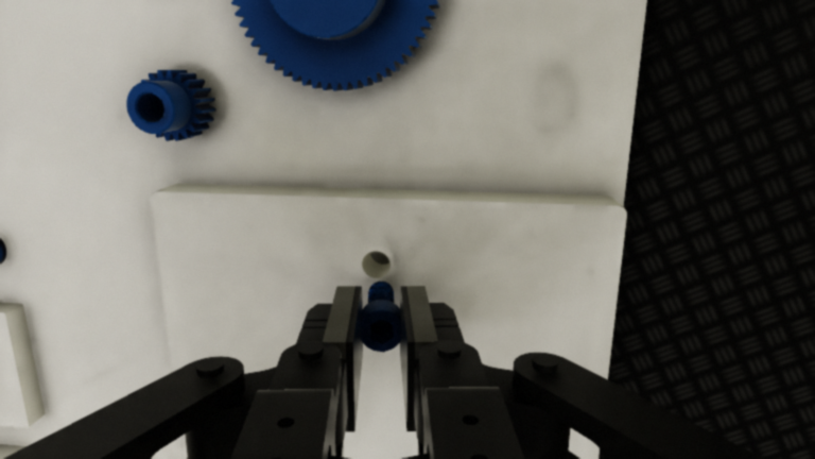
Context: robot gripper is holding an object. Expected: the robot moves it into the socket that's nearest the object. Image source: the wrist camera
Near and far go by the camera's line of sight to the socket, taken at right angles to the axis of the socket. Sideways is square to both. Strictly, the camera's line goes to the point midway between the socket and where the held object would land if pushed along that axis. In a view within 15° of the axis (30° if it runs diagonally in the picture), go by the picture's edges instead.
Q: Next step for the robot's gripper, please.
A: Swing the object's tail end 9° left and 4° to the far side, pivoting on its leading end. Move the object 5.1 mm left and 6.2 mm to the near side. Then slide it straight in.
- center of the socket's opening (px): (376, 264)
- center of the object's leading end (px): (380, 292)
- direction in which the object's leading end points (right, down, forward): [-0.05, -0.27, 0.96]
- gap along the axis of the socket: 3.7 mm
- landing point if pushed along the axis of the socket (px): (382, 287)
